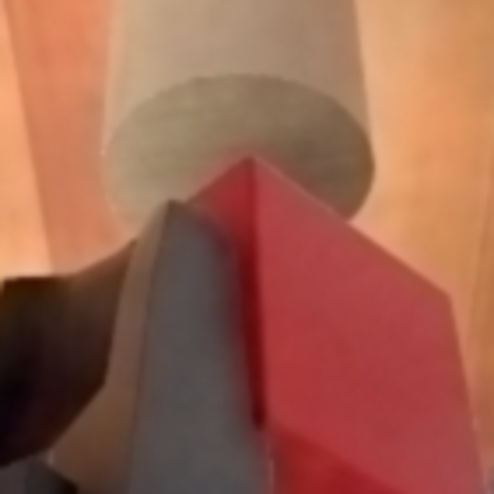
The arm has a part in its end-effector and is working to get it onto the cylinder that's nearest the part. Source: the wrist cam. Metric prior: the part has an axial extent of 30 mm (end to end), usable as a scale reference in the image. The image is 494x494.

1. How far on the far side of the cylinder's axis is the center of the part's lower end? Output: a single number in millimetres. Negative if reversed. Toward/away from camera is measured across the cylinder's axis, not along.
3
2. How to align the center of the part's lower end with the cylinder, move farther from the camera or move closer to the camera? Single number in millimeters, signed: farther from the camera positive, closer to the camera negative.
-3
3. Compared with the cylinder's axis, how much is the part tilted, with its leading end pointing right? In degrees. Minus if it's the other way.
-1
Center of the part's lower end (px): (248, 298)
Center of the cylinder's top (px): (238, 175)
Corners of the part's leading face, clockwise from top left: (41, 305), (250, 147), (452, 292), (246, 422)
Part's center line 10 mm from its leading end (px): (251, 378)
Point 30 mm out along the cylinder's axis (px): (243, 412)
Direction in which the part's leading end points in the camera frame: [-0.04, -0.67, 0.74]
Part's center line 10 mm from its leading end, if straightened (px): (250, 380)
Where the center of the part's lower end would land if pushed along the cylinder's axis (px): (245, 197)
